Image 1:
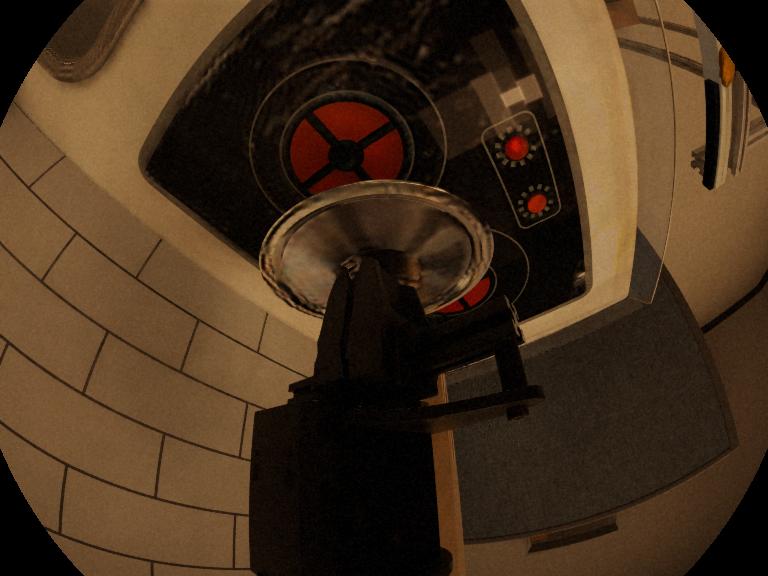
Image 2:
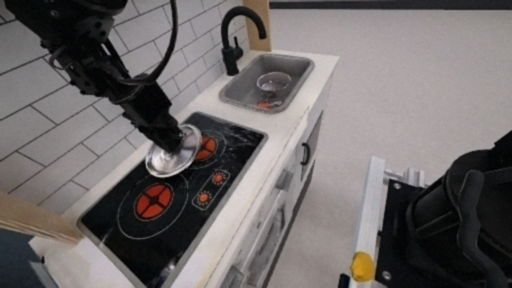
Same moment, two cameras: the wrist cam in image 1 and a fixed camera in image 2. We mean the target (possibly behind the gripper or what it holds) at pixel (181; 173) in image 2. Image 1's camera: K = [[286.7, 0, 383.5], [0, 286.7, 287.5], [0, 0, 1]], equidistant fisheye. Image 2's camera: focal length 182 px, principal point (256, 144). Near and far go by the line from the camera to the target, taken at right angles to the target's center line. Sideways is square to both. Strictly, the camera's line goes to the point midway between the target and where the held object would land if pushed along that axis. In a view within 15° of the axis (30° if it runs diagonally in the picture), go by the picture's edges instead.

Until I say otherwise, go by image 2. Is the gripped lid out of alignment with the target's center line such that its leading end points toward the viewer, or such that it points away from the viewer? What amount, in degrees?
0°
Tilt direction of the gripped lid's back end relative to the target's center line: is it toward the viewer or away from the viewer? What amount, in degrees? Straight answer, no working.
0°
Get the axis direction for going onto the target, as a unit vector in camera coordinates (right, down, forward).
[0.13, 0.64, 0.76]
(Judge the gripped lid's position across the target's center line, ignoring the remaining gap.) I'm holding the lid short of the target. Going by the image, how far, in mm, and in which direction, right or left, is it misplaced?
14.7 mm, right
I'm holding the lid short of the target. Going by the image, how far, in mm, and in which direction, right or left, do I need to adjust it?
14.7 mm, left
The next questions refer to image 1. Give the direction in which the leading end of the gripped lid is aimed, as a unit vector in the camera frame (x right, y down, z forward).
[-0.09, -0.85, 0.52]
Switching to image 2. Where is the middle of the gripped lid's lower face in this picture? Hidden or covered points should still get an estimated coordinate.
(174, 149)
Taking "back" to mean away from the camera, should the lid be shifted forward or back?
forward
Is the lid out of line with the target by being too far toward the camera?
No
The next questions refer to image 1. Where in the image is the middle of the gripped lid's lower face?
(378, 270)
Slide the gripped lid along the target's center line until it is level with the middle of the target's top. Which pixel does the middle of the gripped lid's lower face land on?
(377, 221)
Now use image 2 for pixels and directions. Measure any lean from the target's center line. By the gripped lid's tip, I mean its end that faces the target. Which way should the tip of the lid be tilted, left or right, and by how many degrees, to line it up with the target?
Left, 10 degrees
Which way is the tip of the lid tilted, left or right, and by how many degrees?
Right, 10 degrees
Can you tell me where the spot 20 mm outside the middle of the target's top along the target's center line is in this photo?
(176, 166)
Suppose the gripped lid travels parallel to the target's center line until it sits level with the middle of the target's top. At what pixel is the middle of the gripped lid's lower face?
(183, 161)
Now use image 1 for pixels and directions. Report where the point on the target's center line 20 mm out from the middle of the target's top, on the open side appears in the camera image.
(424, 258)
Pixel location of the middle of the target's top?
(419, 233)
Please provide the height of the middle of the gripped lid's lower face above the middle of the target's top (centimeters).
3.54
